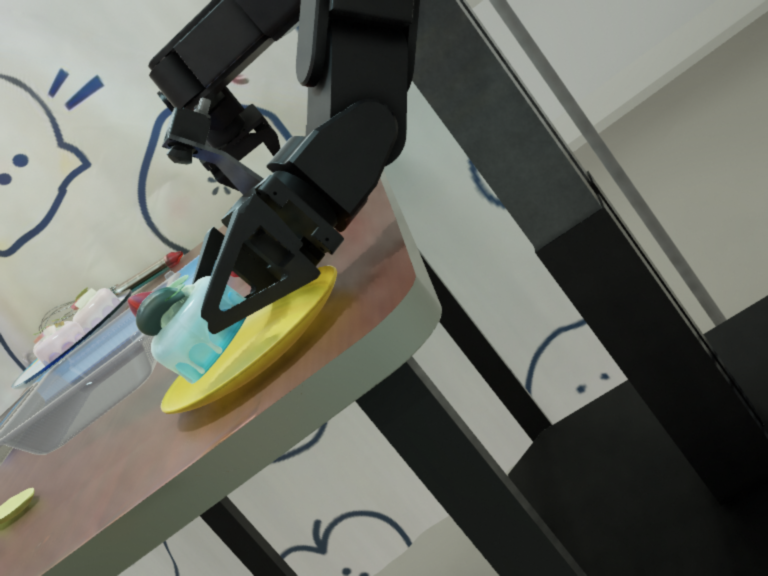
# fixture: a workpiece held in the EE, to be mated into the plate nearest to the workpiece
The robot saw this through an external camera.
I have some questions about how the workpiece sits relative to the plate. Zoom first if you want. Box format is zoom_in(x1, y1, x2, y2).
zoom_in(30, 170, 420, 560)
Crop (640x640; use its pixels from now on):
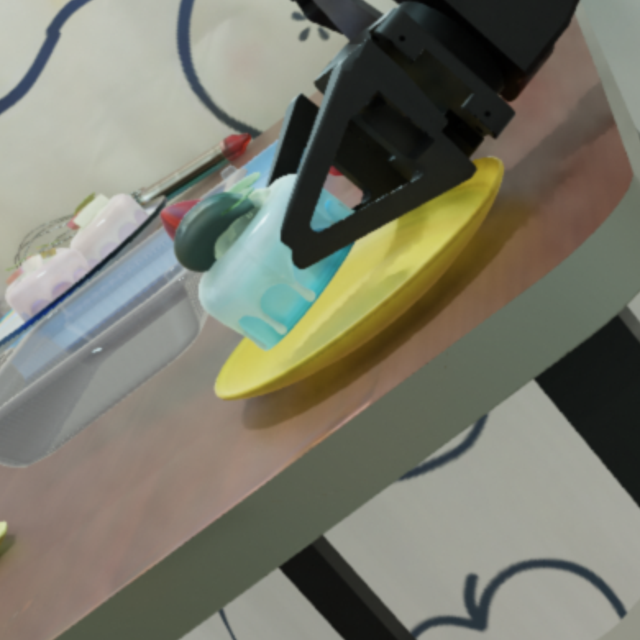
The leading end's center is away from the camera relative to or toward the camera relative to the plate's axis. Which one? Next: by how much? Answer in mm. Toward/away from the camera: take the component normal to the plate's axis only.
Unclear from this view: probably between 6.0 mm toward and 9.0 mm away. A closer look or another angle would help.
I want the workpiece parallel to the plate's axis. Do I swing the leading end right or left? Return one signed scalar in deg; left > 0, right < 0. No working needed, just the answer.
+13
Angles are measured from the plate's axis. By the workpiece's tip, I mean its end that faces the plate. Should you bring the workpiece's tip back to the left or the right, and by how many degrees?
The left, 13°
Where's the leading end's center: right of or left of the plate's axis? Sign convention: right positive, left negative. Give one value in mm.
-17.0
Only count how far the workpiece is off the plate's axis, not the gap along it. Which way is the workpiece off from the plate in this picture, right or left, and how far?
Left, 17.0 mm
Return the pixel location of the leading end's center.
(313, 284)
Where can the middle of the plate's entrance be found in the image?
(358, 272)
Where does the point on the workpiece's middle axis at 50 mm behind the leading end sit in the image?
(213, 211)
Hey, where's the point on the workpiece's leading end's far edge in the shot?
(306, 274)
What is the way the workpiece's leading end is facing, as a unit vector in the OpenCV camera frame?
[0.77, 0.60, 0.24]
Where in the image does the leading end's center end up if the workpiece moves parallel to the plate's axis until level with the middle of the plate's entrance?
(326, 299)
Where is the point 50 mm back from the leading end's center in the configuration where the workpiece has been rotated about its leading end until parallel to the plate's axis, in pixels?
(234, 191)
